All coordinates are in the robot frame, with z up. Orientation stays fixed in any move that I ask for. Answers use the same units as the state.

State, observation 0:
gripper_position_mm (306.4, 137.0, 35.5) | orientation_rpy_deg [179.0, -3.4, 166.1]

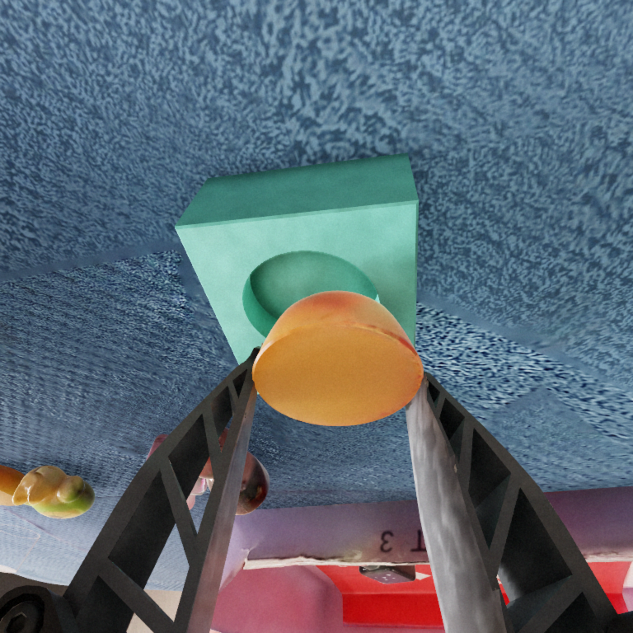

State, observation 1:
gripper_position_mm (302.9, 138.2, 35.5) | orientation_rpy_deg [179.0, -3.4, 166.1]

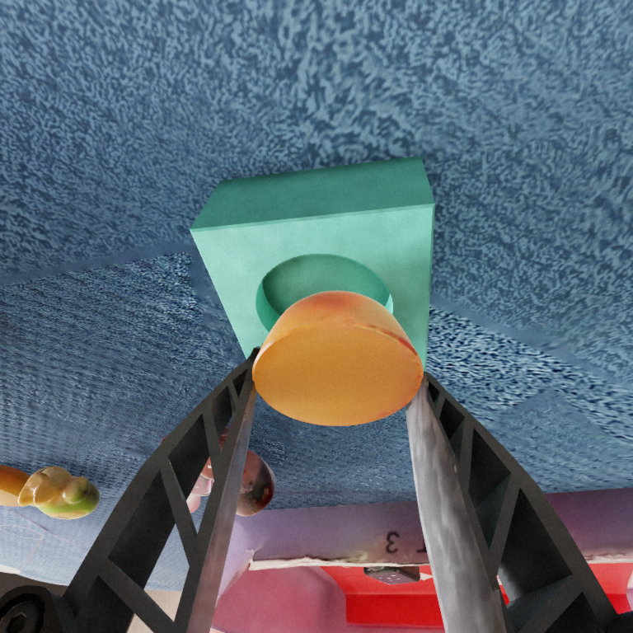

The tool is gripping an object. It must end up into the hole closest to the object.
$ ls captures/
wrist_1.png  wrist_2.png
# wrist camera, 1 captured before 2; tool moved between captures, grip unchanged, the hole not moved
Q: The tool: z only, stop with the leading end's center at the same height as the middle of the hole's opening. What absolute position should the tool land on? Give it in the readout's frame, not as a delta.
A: (302.9, 138.2, 28.1)
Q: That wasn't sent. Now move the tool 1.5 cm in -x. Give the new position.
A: (287.9, 138.2, 35.5)
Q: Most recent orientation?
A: [179.0, -3.4, 166.1]
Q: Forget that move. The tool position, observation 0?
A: (306.4, 137.0, 35.5)
